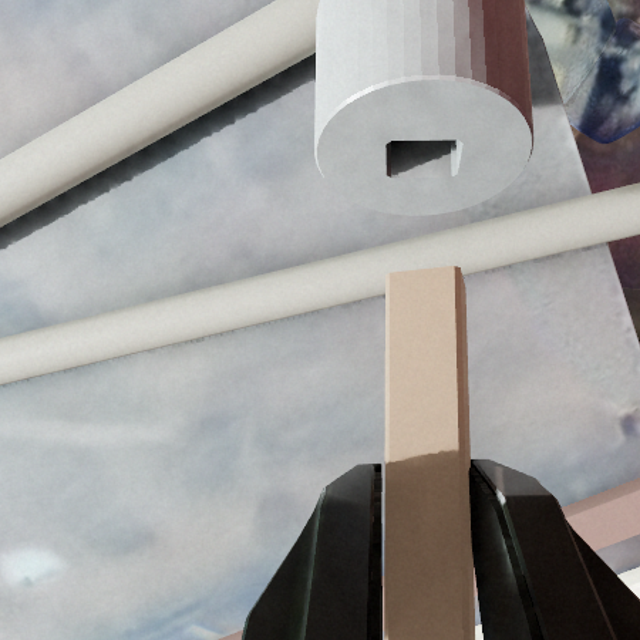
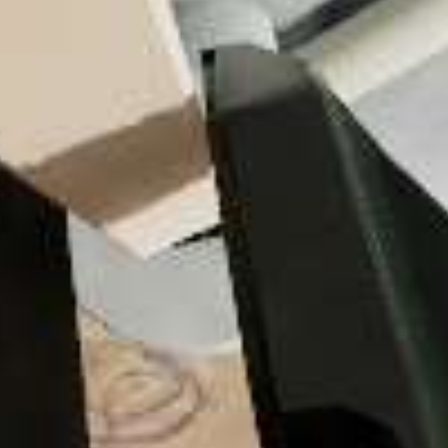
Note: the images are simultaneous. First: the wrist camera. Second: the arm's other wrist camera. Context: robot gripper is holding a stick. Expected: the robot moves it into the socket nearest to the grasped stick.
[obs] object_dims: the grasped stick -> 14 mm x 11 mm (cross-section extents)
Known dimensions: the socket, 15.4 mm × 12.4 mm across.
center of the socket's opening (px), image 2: [183, 204]
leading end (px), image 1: [426, 282]
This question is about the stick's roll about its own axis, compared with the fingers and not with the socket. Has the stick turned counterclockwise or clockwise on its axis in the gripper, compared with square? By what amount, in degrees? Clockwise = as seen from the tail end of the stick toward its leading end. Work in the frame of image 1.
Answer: counterclockwise, 14°
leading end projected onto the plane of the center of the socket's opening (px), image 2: [190, 229]
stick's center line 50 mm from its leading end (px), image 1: [430, 550]
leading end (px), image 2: [168, 199]
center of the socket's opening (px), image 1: [423, 159]
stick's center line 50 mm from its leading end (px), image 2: [107, 114]
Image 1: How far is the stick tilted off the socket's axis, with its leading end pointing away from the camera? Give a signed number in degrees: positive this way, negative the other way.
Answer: 1
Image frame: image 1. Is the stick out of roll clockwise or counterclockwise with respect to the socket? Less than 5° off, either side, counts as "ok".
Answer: counterclockwise
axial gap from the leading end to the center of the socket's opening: 29 mm
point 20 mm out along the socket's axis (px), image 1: [425, 249]
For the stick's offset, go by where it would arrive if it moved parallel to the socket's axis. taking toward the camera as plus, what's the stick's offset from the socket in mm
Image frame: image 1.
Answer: +4 mm
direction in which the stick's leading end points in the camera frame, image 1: [0.00, -0.98, 0.21]
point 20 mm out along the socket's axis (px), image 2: [168, 181]
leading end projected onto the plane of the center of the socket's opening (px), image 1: [423, 147]
